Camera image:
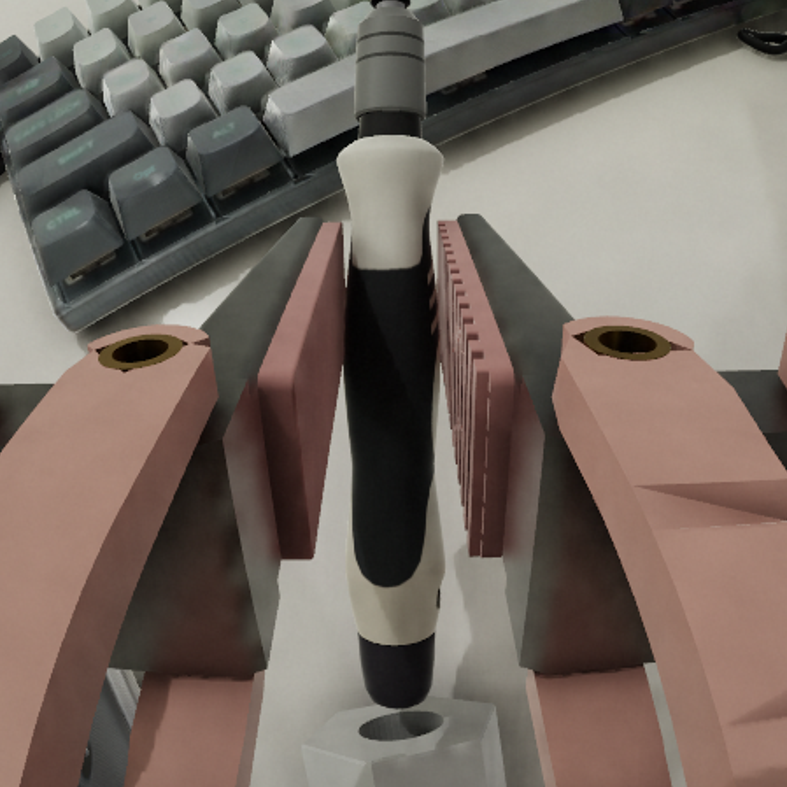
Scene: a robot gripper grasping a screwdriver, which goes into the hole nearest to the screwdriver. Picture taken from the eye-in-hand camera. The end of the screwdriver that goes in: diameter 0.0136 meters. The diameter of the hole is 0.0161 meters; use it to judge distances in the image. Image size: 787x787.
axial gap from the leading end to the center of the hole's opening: 0.0057 m
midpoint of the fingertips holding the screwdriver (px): x=390, y=283
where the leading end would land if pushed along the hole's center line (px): x=403, y=728
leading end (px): x=398, y=699
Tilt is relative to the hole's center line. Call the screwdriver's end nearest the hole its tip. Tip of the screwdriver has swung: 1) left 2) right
1
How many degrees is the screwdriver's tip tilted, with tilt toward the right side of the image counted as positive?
-6°
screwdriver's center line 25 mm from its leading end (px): x=395, y=573
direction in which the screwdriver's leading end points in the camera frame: [0.01, 0.99, 0.11]
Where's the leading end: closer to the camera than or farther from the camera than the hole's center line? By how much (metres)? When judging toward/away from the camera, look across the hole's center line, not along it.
0.0019 m closer
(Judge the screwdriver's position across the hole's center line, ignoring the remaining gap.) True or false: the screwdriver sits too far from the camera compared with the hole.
False
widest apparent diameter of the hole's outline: 86 px
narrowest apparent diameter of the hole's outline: 28 px
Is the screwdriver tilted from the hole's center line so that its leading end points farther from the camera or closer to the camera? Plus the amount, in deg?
16° farther
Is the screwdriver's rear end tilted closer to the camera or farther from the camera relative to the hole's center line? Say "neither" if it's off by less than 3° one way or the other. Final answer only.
closer
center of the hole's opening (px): x=401, y=725
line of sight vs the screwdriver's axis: 57°
